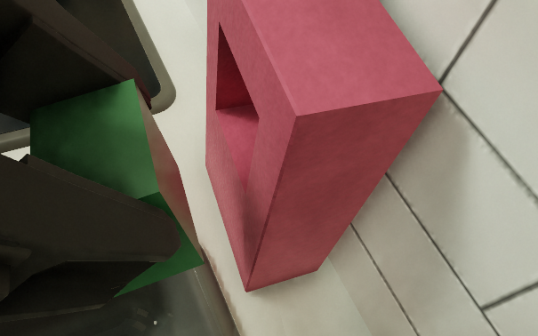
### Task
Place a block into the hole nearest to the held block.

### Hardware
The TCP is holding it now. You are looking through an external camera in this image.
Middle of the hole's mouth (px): [233, 113]
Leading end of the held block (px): [171, 175]
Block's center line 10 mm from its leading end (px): [134, 188]
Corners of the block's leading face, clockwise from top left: [133, 78], [178, 166], [204, 263], [159, 191]
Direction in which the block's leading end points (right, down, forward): [0.94, -0.33, 0.11]
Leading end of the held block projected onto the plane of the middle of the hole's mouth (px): [255, 158]

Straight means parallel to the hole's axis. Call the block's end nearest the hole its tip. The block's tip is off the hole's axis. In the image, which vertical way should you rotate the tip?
Down

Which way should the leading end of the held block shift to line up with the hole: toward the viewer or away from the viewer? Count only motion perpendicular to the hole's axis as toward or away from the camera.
Away

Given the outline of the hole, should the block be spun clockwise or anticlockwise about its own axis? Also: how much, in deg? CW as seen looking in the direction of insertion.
6° clockwise

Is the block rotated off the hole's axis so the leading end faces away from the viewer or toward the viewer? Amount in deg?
10° toward

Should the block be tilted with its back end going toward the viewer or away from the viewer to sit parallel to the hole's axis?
Toward
